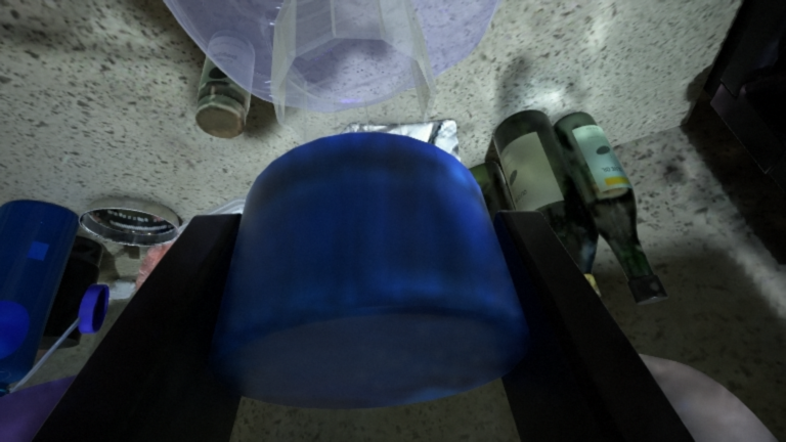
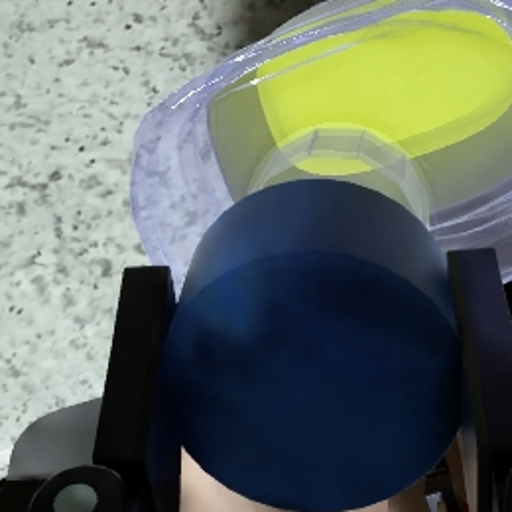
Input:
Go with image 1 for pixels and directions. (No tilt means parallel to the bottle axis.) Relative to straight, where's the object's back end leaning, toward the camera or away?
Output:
It's leaning toward the camera.
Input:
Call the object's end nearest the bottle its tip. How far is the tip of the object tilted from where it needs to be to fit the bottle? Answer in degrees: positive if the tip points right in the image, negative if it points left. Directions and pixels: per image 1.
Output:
+2°
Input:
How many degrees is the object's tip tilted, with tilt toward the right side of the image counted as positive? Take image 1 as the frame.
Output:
2°
